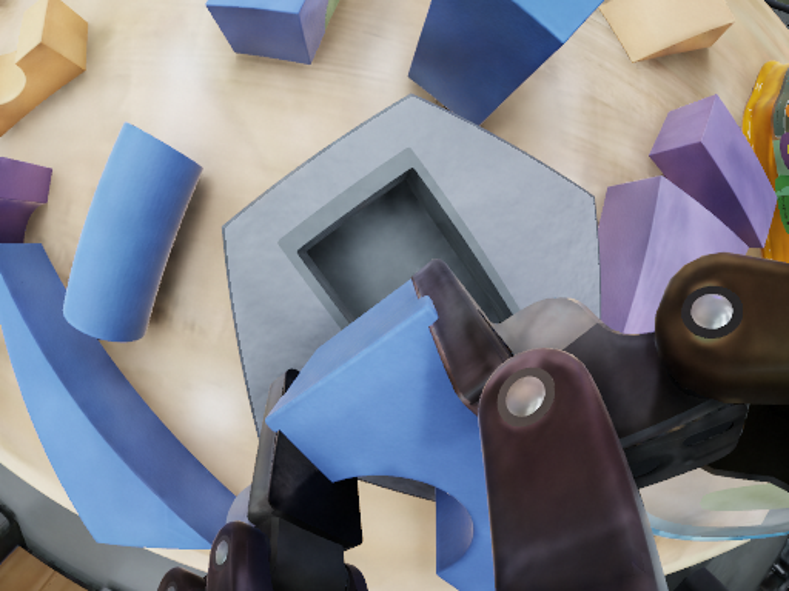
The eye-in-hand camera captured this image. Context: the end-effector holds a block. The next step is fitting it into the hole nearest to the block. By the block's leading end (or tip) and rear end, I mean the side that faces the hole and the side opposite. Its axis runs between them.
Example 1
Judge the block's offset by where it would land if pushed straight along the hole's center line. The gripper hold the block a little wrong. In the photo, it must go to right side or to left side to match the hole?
Left side
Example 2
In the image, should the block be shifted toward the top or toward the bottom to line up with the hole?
Toward the top
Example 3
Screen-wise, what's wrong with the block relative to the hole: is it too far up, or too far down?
It's too far down on the screen.
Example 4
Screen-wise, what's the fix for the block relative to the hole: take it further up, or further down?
Take it further up on the screen.
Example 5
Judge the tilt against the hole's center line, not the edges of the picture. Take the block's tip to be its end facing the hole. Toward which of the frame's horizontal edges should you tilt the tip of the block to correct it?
Toward the bottom edge
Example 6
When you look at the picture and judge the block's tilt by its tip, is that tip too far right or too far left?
The tip is too far right.
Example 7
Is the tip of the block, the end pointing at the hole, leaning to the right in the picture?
Yes
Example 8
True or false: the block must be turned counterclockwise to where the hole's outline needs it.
False
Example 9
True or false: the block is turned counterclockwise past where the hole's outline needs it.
True
